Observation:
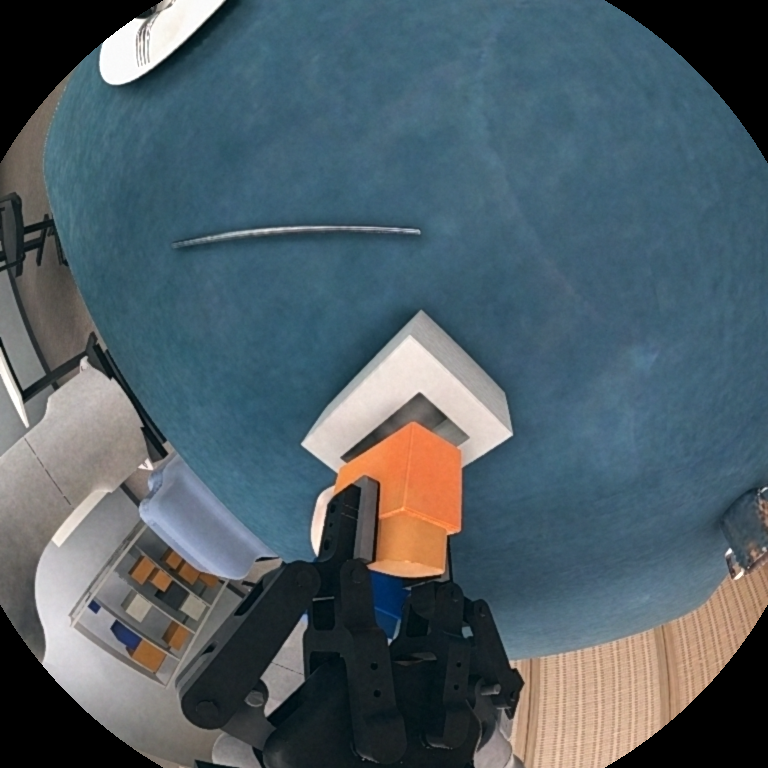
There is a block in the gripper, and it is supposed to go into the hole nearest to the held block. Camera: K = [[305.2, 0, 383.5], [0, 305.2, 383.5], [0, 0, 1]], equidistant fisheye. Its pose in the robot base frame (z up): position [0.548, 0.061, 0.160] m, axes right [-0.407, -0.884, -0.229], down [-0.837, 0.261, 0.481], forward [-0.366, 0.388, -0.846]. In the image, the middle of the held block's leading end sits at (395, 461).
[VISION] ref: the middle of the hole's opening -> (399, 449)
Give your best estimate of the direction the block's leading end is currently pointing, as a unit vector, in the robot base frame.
[0.26, -0.03, -0.96]
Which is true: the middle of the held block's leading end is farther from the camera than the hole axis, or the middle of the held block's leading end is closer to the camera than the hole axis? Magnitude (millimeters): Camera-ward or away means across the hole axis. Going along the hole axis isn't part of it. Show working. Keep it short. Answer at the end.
Leading end at (395, 461), hole at (399, 449)
Gap along the axis ≈ 9.7 mm
Pushed straight in, it lands at (398, 449)
Its miss has a component of 0.3 px closer to the camera
Scale that way ≈ 1.38 px/mm
Offset = 0.3 / 1.38 = 0.2 mm
=> 0.2 mm closer
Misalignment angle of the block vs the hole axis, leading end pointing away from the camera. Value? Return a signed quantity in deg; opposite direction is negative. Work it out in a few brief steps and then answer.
If it were straight, the block would be seen about 45° from end-on
It's seen about 59° from end-on
Its rear end leans 59 - 45 = 14° farther from the camera, so its leading end points closer to the camera
=> -14
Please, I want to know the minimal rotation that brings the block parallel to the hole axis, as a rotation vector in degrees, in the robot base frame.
[2, 15, 0]
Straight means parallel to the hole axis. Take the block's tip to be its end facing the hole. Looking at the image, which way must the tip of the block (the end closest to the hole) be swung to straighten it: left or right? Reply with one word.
right
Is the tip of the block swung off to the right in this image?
No.
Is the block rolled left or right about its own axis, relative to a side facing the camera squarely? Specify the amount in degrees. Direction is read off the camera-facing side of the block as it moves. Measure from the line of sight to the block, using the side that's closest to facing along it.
35° right
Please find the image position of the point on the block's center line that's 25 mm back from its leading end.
(388, 506)
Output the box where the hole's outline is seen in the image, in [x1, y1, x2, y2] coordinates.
[339, 391, 470, 491]
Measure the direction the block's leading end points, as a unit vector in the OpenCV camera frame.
[0.14, -0.69, 0.71]
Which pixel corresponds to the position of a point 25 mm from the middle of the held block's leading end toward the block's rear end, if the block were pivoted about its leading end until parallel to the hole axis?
(383, 498)
